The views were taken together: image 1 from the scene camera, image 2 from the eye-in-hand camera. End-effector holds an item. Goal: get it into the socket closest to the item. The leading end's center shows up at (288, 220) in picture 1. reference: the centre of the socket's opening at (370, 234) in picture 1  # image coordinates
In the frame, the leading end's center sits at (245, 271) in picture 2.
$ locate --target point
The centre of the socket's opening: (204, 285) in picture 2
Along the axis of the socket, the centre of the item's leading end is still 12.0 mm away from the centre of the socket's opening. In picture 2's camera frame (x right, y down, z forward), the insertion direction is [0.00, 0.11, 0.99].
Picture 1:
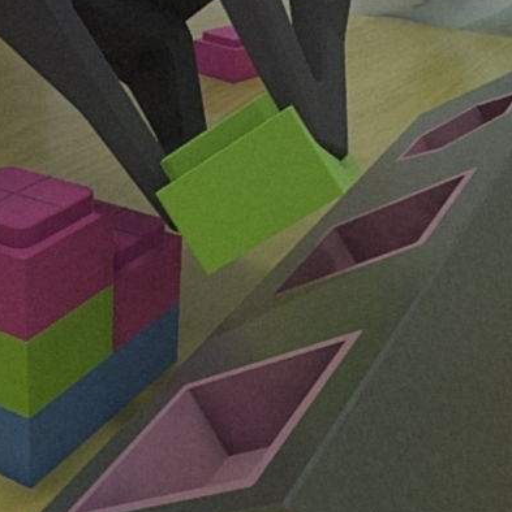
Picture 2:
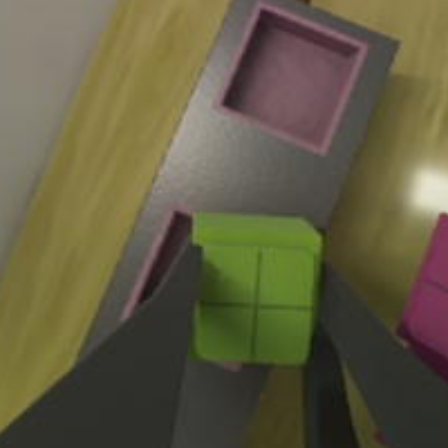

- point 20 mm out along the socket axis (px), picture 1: (323, 153)
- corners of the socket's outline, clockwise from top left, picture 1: (334, 227), (466, 173), (416, 242), (272, 295)
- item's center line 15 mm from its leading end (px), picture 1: (249, 159)
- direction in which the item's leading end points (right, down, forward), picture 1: [0.53, 0.85, -0.03]
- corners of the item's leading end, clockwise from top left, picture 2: (193, 211), (304, 218), (297, 329), (185, 324)
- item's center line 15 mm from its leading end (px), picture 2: (251, 290)
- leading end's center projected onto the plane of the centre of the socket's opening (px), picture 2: (244, 261)
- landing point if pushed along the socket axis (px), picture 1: (317, 269)
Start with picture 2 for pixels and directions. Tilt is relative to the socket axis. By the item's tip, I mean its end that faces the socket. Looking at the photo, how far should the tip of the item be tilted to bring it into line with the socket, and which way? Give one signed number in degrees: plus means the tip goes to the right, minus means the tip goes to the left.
3°
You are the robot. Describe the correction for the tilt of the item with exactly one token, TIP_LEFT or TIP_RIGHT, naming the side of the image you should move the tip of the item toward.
TIP_RIGHT
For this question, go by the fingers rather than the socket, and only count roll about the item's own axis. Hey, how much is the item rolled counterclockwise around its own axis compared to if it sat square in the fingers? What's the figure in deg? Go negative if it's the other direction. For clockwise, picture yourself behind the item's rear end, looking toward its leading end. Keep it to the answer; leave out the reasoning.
9
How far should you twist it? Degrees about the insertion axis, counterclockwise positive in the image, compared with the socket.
-19
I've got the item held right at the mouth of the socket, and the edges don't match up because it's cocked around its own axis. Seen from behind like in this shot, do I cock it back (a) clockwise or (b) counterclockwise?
a
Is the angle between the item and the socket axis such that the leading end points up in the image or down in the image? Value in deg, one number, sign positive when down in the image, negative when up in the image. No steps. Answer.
-6
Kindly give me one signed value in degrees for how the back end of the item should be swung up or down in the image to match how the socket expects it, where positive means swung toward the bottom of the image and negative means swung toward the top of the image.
-6°
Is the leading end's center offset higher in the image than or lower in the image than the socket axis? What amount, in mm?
7.0 mm higher
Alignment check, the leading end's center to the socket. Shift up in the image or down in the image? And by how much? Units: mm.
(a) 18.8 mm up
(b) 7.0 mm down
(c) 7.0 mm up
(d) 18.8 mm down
b
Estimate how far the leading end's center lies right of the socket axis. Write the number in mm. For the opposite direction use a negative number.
12.4
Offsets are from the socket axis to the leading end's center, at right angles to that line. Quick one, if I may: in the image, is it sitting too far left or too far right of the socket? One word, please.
right
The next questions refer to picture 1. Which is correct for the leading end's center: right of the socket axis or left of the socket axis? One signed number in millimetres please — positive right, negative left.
-13.3
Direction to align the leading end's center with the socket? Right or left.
right
